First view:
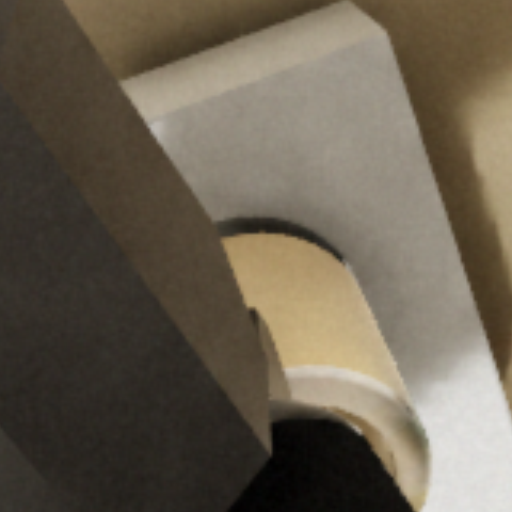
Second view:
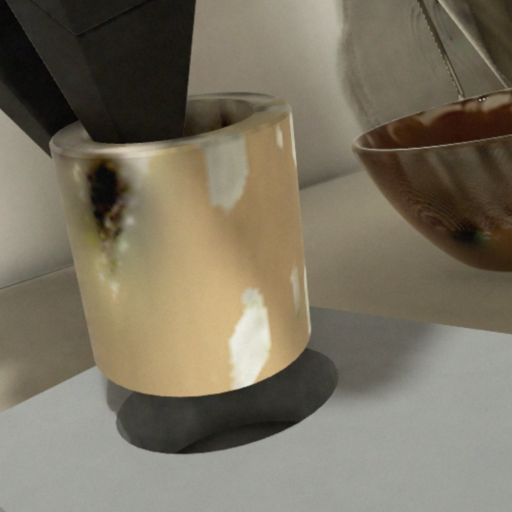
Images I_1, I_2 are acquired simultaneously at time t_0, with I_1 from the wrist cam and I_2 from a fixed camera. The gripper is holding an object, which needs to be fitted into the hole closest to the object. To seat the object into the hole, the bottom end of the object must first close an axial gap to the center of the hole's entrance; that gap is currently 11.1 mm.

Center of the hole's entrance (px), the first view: [249, 329]
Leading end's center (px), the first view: [251, 338]
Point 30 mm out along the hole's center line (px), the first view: [270, 400]
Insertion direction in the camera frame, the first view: [-0.11, -0.25, 0.96]
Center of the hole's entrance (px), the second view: [224, 392]
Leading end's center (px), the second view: [200, 334]
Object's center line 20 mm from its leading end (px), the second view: [185, 233]
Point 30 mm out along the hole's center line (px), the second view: [183, 237]
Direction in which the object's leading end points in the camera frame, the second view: [0.15, 0.92, 0.35]
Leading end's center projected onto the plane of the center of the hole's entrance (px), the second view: [215, 389]
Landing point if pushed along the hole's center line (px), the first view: [244, 314]
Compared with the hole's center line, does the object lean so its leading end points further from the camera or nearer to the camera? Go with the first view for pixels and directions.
Nearer
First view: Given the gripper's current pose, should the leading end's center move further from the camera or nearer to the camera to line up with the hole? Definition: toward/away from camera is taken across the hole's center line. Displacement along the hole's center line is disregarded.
Further
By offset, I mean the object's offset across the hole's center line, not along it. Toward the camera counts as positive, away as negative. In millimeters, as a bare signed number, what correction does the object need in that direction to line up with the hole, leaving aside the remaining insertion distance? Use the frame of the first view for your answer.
-2.9
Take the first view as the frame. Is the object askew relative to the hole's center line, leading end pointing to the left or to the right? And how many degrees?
1 degree left
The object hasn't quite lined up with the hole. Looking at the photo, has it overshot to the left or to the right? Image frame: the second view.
It has overshot to the left.
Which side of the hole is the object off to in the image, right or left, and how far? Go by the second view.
Left, 1.5 mm
